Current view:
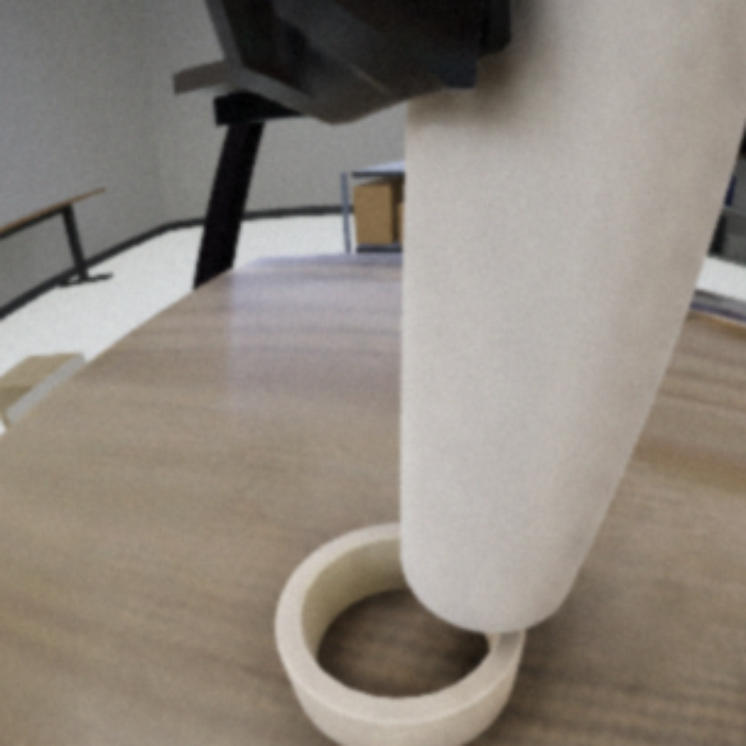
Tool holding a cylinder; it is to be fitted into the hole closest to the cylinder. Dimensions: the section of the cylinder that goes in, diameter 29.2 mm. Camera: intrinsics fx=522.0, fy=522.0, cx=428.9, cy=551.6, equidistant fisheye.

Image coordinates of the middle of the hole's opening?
(399, 606)
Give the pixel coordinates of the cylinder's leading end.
(488, 556)
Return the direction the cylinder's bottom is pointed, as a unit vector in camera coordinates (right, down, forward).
[-0.04, 0.59, 0.80]
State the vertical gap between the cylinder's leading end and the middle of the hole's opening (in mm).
3.0
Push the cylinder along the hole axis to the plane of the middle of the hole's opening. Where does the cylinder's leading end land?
(487, 568)
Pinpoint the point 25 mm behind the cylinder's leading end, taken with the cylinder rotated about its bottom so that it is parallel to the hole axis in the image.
(503, 429)
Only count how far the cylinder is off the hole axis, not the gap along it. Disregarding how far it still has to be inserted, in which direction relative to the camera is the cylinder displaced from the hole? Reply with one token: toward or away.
away
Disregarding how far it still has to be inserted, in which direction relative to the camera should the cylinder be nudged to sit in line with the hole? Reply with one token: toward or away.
toward
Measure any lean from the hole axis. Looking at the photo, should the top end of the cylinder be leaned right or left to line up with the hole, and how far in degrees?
Left, 2.6°
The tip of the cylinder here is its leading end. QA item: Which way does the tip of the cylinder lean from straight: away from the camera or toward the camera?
The tip leans 7.3° away from the camera.
